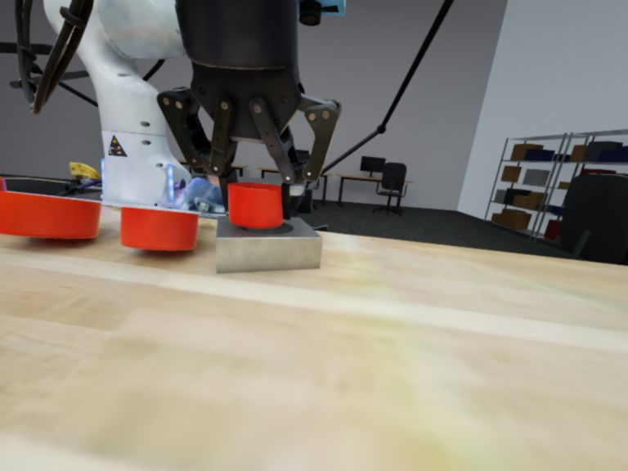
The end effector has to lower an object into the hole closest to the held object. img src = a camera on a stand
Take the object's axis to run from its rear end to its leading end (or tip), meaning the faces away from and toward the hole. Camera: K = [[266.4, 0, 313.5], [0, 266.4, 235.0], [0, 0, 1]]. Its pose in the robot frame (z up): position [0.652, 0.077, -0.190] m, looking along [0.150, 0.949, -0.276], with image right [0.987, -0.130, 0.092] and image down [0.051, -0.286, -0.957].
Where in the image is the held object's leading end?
[256, 222]
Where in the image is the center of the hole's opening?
[266, 226]
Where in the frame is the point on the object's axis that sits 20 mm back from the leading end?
[257, 201]
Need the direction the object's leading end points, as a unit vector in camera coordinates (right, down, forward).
[-0.10, 0.96, 0.27]
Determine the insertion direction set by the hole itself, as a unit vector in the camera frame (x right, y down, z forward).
[-0.09, 0.96, 0.28]
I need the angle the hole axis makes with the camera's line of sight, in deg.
75
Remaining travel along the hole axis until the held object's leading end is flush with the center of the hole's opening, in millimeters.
4 mm
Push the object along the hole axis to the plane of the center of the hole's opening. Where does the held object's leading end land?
[256, 225]
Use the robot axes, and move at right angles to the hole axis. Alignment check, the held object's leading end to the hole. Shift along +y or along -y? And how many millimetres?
Hard to tell from this view: somewhere between 13 mm -y and 3 mm +y. I'd look again from closer, or from another side.
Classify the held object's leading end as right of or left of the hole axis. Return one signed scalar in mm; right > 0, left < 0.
-10
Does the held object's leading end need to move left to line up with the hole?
no
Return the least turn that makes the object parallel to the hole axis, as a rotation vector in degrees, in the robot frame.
[0, 0, 0]
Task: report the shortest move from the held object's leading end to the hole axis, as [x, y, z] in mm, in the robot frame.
[9.8, -0.2, 0.0]
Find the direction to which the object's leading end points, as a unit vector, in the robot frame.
[-0.01, -0.01, -1.00]
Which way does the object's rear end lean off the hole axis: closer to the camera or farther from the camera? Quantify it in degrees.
0°
